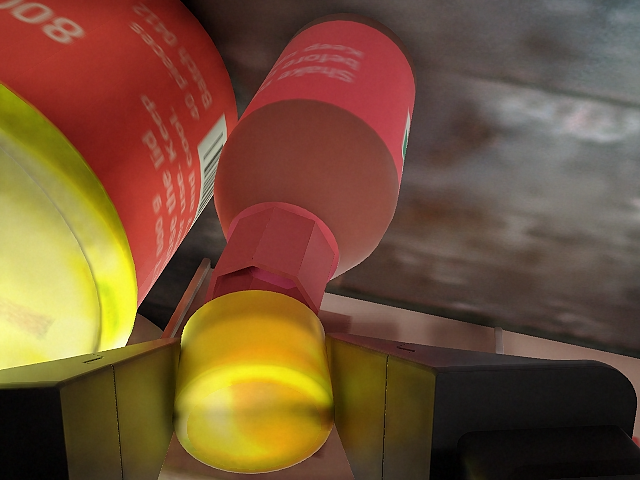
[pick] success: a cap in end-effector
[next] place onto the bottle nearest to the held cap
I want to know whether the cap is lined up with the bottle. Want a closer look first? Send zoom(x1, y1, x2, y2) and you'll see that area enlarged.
zoom(70, 170, 330, 430)
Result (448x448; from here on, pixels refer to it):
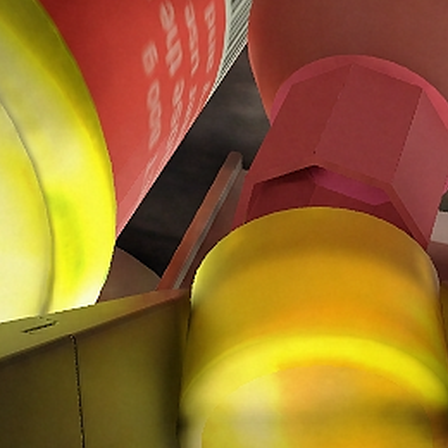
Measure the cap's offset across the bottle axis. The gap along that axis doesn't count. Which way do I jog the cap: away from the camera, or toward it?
toward
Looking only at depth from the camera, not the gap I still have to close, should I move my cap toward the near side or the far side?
Toward the near side.
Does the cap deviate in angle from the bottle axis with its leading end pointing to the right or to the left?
Left
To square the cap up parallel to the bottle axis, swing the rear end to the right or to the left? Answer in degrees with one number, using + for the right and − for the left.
-14
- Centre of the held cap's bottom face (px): (317, 291)
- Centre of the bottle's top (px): (327, 238)
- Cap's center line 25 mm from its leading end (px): (318, 435)
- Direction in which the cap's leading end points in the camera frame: [-0.08, -0.58, 0.81]
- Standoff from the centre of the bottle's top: 5.2 mm
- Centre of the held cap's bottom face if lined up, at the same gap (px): (318, 263)
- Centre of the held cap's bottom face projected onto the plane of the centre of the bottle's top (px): (326, 266)
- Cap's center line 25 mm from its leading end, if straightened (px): (264, 433)
